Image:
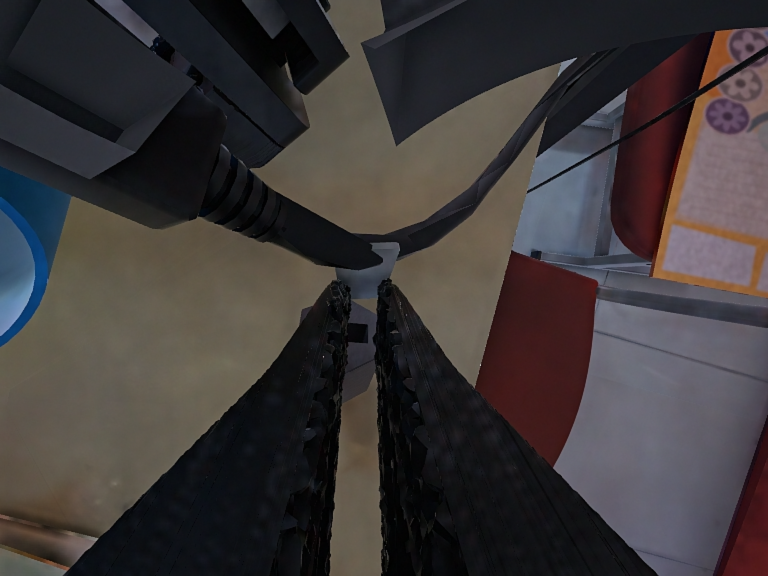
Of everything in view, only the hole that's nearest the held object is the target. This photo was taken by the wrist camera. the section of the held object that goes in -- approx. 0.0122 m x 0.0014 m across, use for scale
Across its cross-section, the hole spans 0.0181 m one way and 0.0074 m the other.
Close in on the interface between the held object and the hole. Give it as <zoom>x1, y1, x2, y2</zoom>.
<zoom>200, 150, 460, 410</zoom>
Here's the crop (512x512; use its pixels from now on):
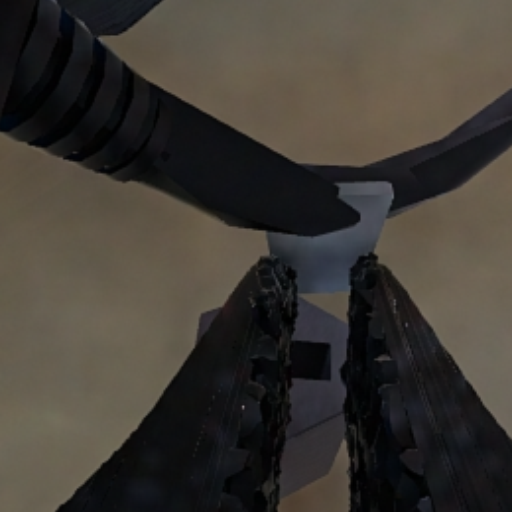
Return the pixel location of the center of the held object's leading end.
(319, 288)
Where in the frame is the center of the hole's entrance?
(277, 357)
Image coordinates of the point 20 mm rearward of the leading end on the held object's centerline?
(324, 235)
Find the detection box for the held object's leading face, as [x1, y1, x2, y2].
[276, 281, 360, 296]
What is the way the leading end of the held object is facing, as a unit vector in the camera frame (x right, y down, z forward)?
[-0.10, 0.32, 0.94]
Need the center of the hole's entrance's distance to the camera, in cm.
9.7 cm
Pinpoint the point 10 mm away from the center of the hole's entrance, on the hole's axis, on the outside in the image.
(283, 322)
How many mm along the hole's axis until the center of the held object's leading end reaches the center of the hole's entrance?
19 mm
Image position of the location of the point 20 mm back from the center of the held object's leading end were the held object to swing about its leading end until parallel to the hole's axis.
(344, 182)
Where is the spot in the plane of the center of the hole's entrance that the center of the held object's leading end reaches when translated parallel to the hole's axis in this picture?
(302, 358)
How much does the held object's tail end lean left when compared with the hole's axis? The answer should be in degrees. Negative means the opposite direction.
3
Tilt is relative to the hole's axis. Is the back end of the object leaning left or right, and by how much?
Left, 3°
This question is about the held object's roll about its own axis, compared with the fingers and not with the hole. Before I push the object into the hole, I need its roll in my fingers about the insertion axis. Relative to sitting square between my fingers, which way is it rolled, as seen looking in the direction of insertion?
Counterclockwise
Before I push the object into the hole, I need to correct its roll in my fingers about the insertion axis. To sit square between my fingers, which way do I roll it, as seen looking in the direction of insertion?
Clockwise
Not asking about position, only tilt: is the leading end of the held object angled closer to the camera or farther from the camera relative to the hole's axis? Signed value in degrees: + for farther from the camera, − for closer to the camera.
23
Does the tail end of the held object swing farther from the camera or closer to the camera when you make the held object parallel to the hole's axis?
farther
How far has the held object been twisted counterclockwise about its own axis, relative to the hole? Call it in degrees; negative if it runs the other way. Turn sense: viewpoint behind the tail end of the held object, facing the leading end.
6
